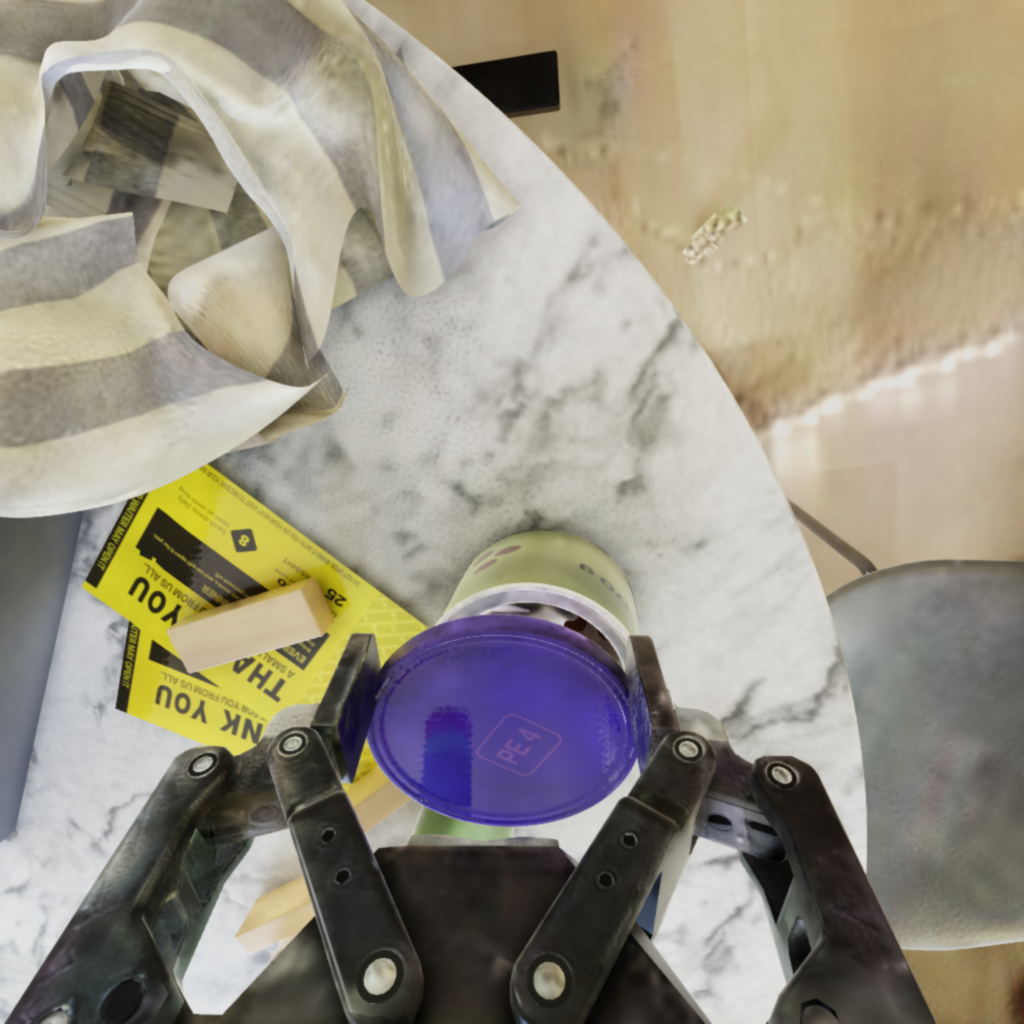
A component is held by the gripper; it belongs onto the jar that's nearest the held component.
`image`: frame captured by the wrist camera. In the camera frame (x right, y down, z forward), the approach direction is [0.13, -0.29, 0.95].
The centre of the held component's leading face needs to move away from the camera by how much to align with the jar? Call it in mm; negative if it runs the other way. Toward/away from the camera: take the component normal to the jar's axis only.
4.1

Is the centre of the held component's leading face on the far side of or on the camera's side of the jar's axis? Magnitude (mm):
4.1 mm to the camera's side

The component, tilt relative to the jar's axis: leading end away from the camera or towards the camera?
Towards

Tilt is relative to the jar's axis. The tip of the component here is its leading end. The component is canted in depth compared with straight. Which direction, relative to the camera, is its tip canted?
Toward the camera

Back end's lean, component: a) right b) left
a
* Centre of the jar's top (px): (530, 695)
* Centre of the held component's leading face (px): (503, 721)
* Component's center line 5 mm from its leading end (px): (502, 733)
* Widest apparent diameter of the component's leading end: 269 px
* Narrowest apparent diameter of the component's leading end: 194 px
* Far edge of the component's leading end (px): (484, 806)
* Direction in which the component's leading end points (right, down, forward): [0.04, -0.46, 0.89]

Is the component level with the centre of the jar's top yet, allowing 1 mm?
No
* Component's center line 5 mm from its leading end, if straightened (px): (501, 731)
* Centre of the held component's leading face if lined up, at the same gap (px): (522, 736)
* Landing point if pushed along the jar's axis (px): (512, 681)
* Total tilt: 12°
